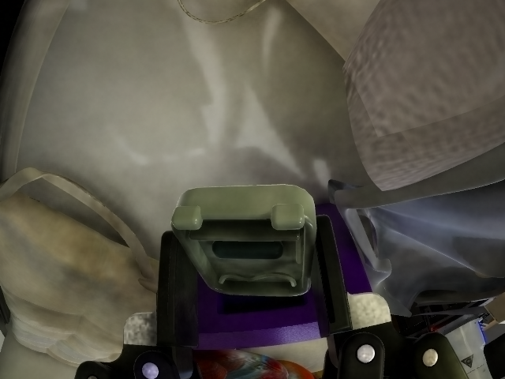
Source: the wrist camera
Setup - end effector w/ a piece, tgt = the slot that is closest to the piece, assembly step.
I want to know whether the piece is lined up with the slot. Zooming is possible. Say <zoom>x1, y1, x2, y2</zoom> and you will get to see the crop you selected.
<zoom>160, 140, 380, 360</zoom>
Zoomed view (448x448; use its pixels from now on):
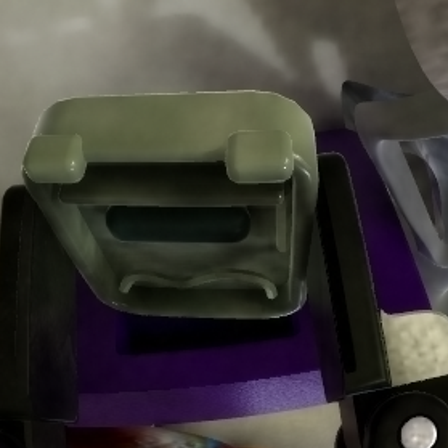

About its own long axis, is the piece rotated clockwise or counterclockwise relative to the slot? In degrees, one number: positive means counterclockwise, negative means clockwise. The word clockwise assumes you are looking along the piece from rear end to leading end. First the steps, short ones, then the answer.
Across its leading end, its midline runs from [130, 294] to [284, 297]
Matched to the slot, that would run from [129, 304] to [283, 286]
So it's rolled about 9° clockwise
So: -9

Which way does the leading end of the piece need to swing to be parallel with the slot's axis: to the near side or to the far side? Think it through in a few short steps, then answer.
Leading end at [206, 297]
50 mm back along its center line: [168, 148]
If it were straight, that would be at [169, 131]
The difference has a component of 15.8 px to the near side
At about 4.84 px/mm, that's 15.8 / 4.84 = 3.3 mm
Its rear end leans asin(3.3 / 50) = 4° that way, so its leading end points to the far side
So: near side

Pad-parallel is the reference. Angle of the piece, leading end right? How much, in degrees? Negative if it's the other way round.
+2

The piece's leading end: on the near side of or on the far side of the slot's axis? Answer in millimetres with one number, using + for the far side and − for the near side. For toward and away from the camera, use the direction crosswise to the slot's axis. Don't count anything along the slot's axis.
-0.4

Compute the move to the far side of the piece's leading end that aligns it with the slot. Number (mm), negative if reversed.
+0.4

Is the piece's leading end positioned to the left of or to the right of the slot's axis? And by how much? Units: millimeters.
1.6 mm right

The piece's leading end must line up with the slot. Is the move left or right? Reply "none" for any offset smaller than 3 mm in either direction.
none

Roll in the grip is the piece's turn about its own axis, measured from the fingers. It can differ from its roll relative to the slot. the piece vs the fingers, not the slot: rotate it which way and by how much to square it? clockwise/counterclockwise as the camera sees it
counterclockwise, 9°
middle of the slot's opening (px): [205, 324]
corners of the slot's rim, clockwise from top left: [116, 311], [292, 290], [301, 334], [115, 355]
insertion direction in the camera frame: [0.13, 0.76, 0.64]
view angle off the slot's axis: 26°
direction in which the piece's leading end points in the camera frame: [0.13, 0.71, 0.69]
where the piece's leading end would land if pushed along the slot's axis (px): [212, 324]
